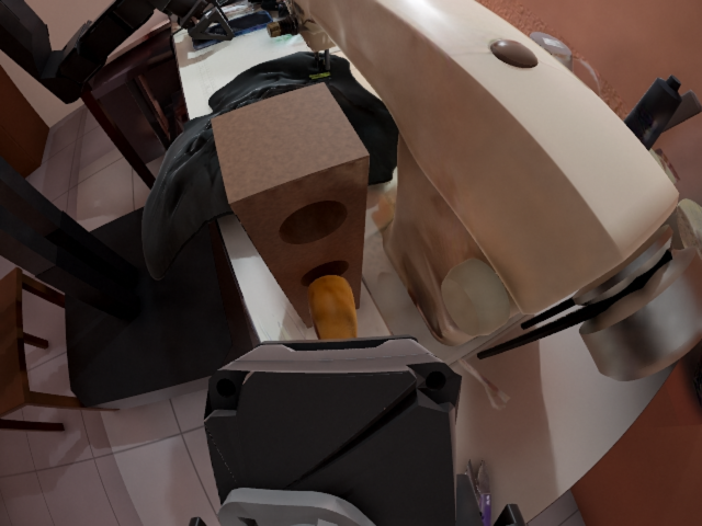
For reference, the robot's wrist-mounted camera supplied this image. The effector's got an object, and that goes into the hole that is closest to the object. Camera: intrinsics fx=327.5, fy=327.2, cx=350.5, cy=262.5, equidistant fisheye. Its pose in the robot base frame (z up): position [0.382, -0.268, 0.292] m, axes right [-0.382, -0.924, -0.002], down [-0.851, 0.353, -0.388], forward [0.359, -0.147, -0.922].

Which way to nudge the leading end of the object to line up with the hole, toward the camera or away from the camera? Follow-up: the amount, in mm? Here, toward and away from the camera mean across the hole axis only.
Away, 2 mm

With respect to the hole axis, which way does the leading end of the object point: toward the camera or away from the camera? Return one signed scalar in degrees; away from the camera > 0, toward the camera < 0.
1

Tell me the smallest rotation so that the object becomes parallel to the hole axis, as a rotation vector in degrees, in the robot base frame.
[0, 0, 11]

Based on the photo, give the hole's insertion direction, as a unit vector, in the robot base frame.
[1.00, 0.00, 0.00]

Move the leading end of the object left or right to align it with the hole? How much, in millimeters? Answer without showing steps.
0 mm

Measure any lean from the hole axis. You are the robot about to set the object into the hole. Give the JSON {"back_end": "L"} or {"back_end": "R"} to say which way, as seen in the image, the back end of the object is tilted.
{"back_end": "L"}

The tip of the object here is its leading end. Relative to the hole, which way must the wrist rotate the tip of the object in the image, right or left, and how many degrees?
Left, 11 degrees

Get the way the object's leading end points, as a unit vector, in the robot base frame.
[0.98, -0.19, 0.00]

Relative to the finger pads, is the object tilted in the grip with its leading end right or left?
Left
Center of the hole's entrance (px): [324, 274]
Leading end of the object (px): [326, 278]
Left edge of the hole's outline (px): [300, 284]
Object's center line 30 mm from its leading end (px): [336, 329]
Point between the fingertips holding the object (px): [350, 401]
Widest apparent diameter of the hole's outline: 52 px
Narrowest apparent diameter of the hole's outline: 19 px
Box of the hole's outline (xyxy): [300, 260, 349, 286]
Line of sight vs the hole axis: 69 degrees
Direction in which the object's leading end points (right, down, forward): [-0.20, -0.90, 0.38]
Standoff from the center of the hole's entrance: 4 mm
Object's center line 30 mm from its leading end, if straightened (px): [346, 326]
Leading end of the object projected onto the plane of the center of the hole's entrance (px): [324, 272]
